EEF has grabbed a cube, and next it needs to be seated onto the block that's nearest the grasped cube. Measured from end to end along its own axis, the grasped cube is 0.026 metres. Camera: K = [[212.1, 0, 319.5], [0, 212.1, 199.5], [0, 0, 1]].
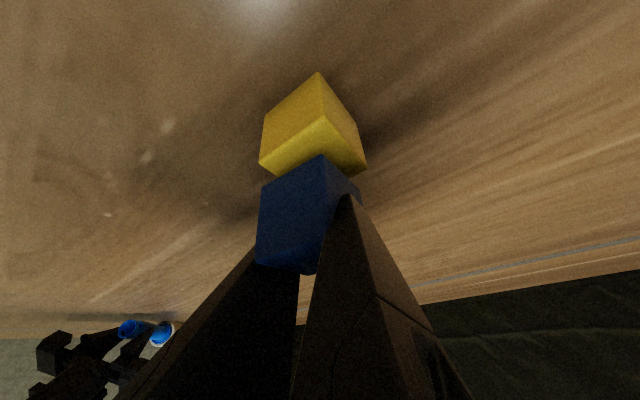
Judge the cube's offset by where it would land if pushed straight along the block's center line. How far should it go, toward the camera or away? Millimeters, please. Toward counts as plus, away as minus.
+5.5 mm
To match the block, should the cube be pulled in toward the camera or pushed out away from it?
Pulled in
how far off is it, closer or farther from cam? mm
farther, 5.5 mm
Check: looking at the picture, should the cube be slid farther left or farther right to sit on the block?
Farther right
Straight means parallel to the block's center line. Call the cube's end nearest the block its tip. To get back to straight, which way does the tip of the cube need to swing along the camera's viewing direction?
Away from the camera
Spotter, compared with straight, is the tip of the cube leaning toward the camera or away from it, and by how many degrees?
Toward the camera, 3°
